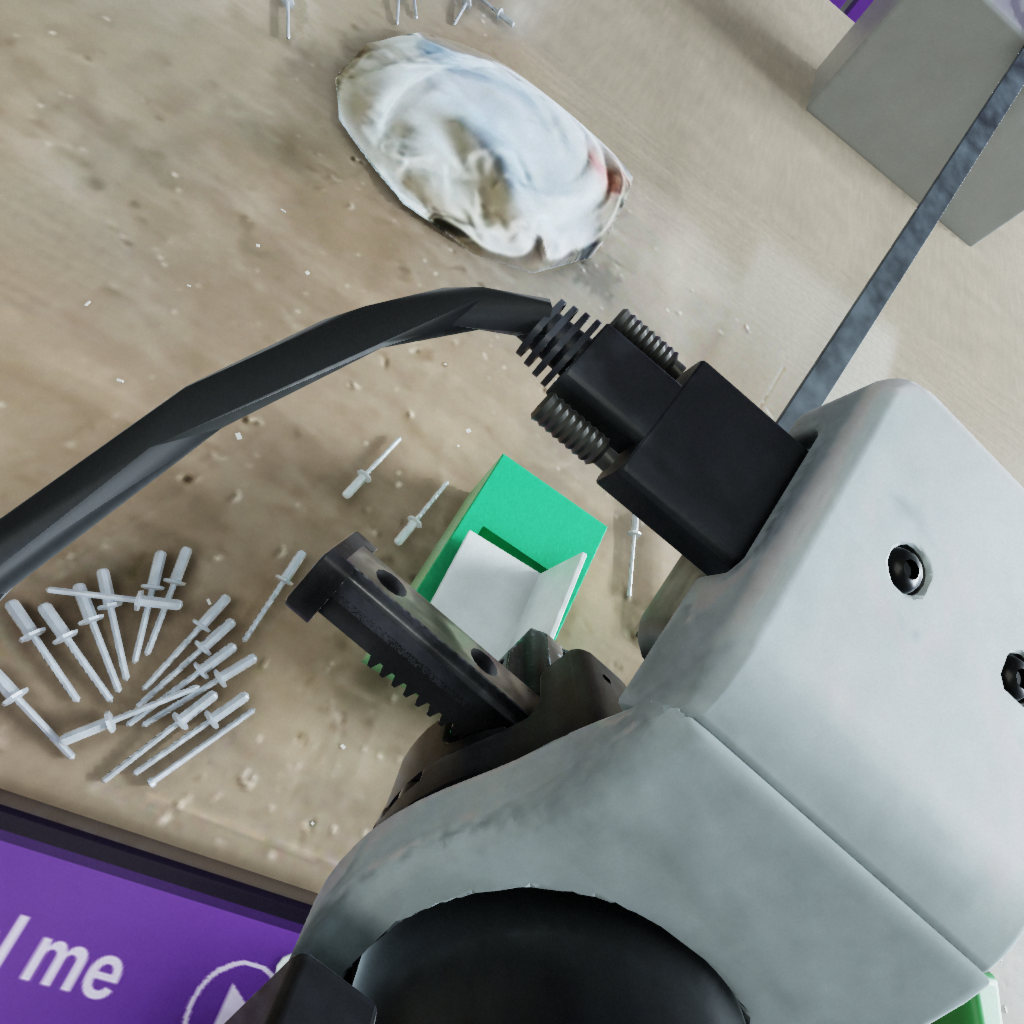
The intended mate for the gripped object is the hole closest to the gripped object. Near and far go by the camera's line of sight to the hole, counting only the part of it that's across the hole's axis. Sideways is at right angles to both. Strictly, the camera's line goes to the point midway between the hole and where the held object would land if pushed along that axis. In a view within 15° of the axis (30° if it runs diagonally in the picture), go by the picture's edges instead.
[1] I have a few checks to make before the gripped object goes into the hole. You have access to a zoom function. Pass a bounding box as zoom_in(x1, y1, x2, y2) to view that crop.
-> zoom_in(320, 450, 650, 780)
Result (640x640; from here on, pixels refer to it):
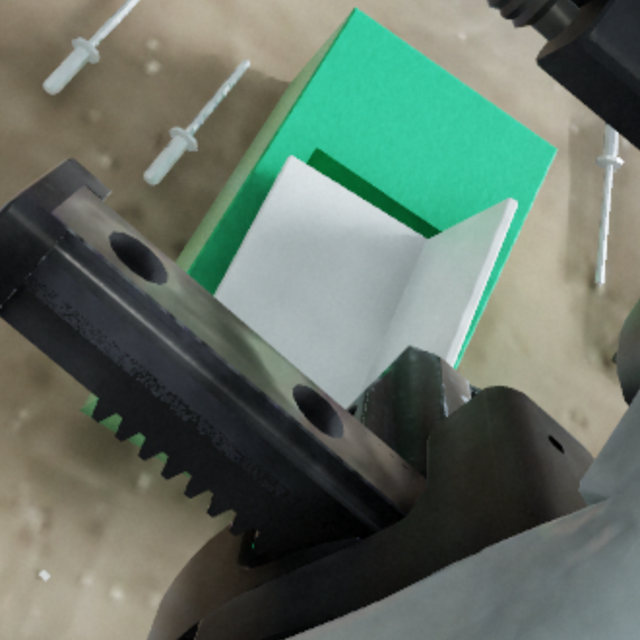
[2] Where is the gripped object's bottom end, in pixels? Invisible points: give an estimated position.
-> [316, 294]
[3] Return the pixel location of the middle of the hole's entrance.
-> [338, 281]
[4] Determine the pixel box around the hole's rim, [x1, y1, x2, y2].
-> [207, 146, 455, 427]
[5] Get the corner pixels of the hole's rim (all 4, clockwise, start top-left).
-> [316, 146], [455, 241], [363, 427], [207, 327]
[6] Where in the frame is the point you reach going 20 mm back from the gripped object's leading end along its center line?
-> [357, 273]
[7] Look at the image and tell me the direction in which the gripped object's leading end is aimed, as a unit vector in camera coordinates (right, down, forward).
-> [-0.40, 0.32, 0.86]
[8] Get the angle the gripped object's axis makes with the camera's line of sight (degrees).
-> 23°
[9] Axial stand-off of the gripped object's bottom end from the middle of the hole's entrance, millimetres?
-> 4 mm
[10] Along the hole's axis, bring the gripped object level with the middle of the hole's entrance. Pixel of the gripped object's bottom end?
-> [308, 298]
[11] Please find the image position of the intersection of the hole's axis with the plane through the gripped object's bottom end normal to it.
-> [346, 277]
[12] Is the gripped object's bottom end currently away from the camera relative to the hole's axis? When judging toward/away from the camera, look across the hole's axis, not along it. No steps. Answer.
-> no
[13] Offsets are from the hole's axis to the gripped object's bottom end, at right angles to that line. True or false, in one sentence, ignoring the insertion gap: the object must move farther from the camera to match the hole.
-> True, it must move farther from the camera.
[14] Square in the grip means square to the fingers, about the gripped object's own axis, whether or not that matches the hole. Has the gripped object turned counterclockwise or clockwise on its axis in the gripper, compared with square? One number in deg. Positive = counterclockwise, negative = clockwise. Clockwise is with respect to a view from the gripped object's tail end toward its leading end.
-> +10
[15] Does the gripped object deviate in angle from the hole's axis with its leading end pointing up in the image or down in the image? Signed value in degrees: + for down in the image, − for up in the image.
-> -1
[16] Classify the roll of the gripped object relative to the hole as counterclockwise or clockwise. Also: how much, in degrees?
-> counterclockwise, 3°
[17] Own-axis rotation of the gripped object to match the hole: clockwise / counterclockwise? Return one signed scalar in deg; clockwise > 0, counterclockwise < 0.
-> +3
